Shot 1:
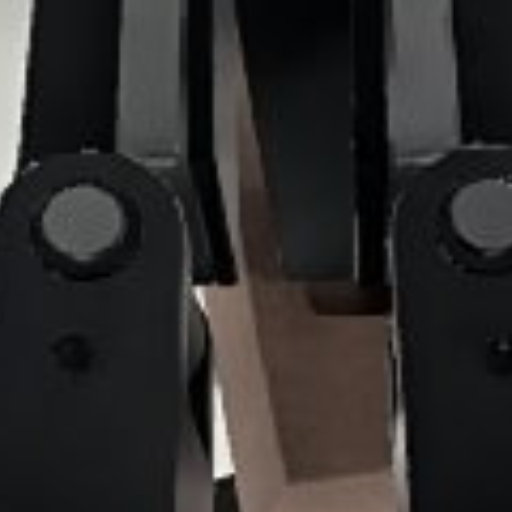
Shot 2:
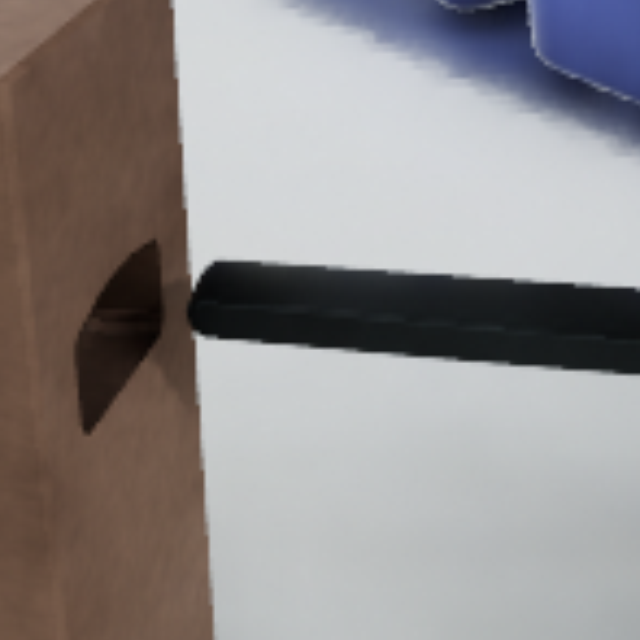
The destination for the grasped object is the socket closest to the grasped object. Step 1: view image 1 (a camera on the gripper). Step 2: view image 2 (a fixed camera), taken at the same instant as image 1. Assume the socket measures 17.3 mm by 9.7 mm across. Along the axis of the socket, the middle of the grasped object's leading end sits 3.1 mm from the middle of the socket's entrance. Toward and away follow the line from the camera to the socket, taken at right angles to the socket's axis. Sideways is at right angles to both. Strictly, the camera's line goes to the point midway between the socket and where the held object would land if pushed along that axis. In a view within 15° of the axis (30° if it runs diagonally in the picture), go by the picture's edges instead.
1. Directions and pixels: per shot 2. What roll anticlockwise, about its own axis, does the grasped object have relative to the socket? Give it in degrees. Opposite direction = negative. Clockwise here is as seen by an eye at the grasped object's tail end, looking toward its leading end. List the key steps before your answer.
Across its leading end, its midline runs from (191, 316) to (193, 272)
Matched to the socket, that would run from (191, 314) to (193, 273)
So it's rolled about 7° clockwise
Answer: -7
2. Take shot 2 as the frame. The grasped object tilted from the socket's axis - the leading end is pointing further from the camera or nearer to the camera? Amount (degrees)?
11 degrees nearer
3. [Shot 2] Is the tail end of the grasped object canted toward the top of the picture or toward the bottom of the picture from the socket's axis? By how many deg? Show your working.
Leading end at (192, 294)
20 mm back along its center line: (449, 312)
If it were straight, that would be at (446, 311)
The difference has a component of 0.5 px toward the bottom of the picture
At about 12.6 px/mm, that's 0.5 / 12.6 = 0.0 mm
Its tail end leans asin(0.0 / 20) = 0° that way
Answer: 0 degrees
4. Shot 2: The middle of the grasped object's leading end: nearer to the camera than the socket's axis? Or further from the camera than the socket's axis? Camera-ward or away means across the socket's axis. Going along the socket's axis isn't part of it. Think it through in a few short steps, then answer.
Shot 2: leading end at (192, 294), socket at (121, 327)
Shot 1: leading end at (322, 274), socket at (371, 281)
Let g be the gap along the axis, d the offset away from shot 2's camera, and s the offset downward in shot 2
s ≈ -2.9 mm
In shot 2 it looks 4.9 mm out along the axis: 0.94 g + 0.33 d = 4.9
In shot 1 it looks -5.8 mm across the axis (right is positive): -1.0 d - 0.07 s = -5.8
Solving: g = 3.1 mm, d = 6.0 mm
Answer: Further
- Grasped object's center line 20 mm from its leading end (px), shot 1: (316, 191)
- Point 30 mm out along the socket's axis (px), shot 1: (421, 170)
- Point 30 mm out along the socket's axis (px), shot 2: (519, 354)
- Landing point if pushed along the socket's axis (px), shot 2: (153, 291)
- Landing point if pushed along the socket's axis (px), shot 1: (319, 284)
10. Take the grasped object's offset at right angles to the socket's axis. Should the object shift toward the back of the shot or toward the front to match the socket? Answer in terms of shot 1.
Toward the back
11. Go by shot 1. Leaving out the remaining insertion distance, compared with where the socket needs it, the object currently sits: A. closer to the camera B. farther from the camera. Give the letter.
A
